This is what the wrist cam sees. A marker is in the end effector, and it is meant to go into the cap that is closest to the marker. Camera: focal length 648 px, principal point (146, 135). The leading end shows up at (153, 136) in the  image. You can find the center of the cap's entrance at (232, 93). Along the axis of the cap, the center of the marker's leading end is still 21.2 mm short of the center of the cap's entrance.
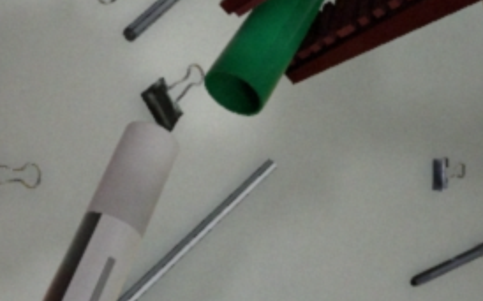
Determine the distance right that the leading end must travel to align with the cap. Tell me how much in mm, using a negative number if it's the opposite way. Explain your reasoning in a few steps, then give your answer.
Leading end at (153, 136), cap at (232, 93)
Gap along the axis ≈ 21.2 mm
Pushed straight in, it lands at (198, 71)
Its miss has a component of 40.9 px left
Scale that way ≈ 4.15 px/mm
Offset = 40.9 / 4.15 = 9.9 mm
Final answer: 9.9
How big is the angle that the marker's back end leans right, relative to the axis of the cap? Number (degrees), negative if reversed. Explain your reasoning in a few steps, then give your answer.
Leading end at (153, 136)
30 mm back along its center line: (100, 253)
If it were straight, that would be at (79, 243)
The difference has a component of 23.6 px right
At about 4.83 px/mm, that's 23.6 / 4.83 = 4.9 mm
Its back end leans asin(4.9 / 30) = 9° that way, so its leading end points left
Final answer: 9
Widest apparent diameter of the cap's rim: 60 px
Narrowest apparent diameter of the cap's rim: 32 px
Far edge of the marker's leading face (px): (146, 148)
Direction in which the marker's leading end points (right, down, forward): [0.37, -0.81, 0.47]
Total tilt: 10 degrees
